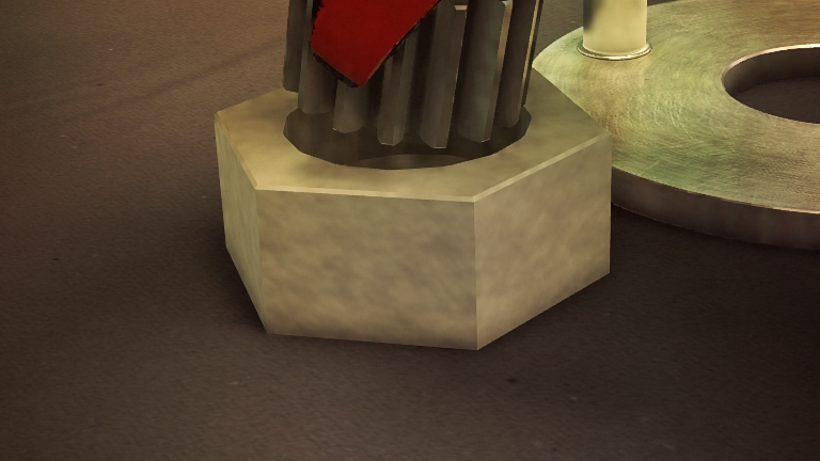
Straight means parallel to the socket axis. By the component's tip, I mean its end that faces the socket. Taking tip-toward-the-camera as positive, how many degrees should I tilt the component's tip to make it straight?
7 degrees
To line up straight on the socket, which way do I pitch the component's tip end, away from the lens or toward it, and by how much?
Toward the lens, 7°
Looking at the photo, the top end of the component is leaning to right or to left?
right
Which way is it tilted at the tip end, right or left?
left
